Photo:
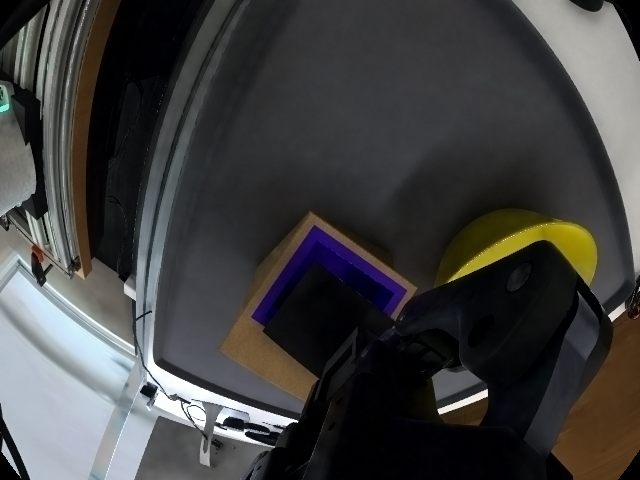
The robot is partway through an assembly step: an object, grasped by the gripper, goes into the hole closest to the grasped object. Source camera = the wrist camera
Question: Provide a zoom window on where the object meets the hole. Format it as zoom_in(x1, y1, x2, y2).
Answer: zoom_in(230, 160, 490, 420)
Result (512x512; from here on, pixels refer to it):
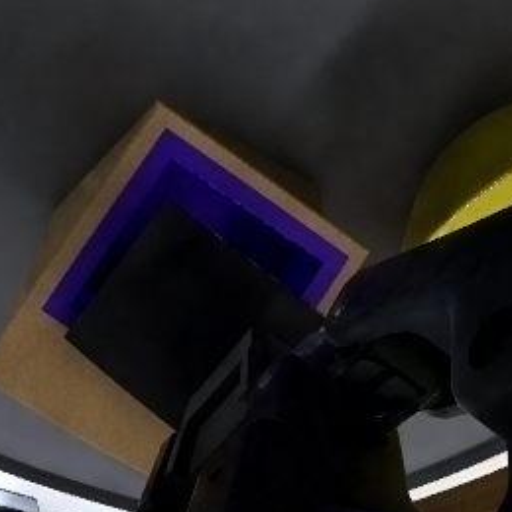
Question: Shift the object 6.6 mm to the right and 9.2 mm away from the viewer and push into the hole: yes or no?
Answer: No. That move goes the wrong way. Tilt the object's tail end 10° to the right and 8° away from the viewer, pivoting on its leading end. Move the object 6.6 mm to the right and 9.2 mm toward the viewer. Then guide it straight in.
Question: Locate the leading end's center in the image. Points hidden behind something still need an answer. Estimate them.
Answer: (190, 328)
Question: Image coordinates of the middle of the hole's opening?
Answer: (199, 287)
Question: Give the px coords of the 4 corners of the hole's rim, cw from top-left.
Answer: (172, 157), (325, 263), (222, 400), (68, 306)
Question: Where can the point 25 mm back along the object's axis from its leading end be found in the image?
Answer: (179, 353)
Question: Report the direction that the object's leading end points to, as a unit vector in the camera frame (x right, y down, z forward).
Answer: [0.15, 0.06, 0.99]
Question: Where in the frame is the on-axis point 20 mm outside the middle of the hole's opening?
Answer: (206, 305)
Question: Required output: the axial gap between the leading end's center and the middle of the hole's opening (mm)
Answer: 10.8
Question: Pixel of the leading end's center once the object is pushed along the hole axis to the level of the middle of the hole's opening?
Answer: (187, 318)
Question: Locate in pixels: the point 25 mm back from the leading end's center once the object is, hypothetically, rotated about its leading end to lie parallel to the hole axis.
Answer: (198, 359)
